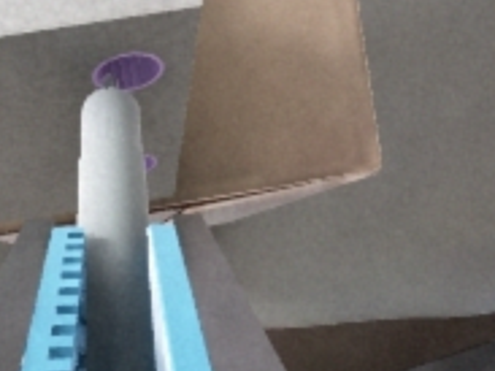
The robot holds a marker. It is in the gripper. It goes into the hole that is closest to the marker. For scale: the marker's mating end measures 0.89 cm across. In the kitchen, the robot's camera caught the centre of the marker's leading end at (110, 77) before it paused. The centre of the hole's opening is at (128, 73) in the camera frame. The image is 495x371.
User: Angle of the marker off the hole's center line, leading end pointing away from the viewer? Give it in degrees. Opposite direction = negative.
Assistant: 28
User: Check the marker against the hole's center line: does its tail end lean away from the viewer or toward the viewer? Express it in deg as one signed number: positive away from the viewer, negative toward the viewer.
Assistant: -28
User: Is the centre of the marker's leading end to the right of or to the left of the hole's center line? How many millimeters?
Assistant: 3 mm left
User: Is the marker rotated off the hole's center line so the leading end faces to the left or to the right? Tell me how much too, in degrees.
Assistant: 4 deg right
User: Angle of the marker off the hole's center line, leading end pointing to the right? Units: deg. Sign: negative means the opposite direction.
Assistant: 4
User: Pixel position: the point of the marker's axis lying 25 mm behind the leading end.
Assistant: (112, 177)
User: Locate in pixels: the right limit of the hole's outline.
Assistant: (160, 67)
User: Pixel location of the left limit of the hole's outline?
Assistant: (96, 79)
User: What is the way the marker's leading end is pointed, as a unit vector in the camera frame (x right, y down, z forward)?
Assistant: [-0.02, -0.77, 0.64]
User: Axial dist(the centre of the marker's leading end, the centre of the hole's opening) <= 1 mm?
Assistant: yes
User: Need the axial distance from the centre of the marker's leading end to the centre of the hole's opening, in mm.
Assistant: 0
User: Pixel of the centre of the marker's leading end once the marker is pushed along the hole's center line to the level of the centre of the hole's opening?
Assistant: (109, 76)
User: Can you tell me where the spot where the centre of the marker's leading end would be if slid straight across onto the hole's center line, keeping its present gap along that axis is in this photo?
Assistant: (128, 74)
